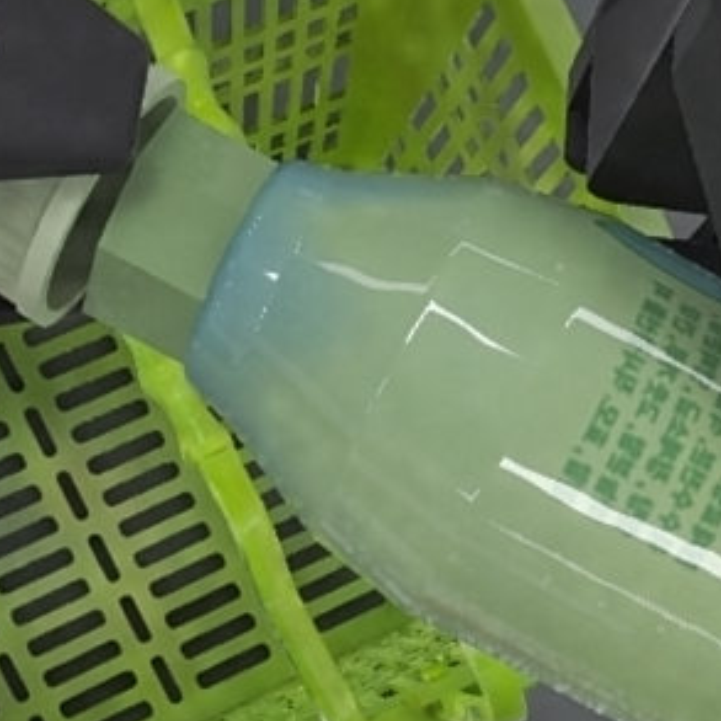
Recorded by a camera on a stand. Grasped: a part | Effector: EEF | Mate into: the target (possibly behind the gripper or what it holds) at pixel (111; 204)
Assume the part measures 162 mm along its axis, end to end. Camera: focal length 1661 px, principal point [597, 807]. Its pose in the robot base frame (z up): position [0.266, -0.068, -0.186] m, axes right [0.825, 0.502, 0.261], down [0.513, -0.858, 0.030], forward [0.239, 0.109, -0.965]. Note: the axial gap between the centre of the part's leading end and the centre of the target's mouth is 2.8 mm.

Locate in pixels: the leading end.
[135, 215]
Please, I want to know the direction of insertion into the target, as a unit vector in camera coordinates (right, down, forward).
[-0.83, -0.51, -0.24]
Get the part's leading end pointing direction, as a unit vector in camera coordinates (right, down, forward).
[-0.87, -0.44, -0.21]
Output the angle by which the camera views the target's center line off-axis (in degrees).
80°
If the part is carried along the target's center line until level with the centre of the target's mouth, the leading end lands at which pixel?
[113, 200]
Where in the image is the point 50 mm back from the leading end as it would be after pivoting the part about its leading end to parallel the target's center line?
[499, 458]
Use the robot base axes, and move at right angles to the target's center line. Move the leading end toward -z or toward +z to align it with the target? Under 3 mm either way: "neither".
neither
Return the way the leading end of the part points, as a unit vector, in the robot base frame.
[-1.00, -0.09, -0.04]
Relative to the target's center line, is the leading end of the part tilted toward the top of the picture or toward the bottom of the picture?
down
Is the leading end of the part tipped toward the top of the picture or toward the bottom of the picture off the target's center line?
down
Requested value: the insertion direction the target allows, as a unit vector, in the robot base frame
[-1.00, 0.00, 0.00]
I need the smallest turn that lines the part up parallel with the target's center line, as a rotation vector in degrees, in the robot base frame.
[0, 2, -5]
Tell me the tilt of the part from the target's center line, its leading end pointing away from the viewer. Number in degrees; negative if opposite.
1
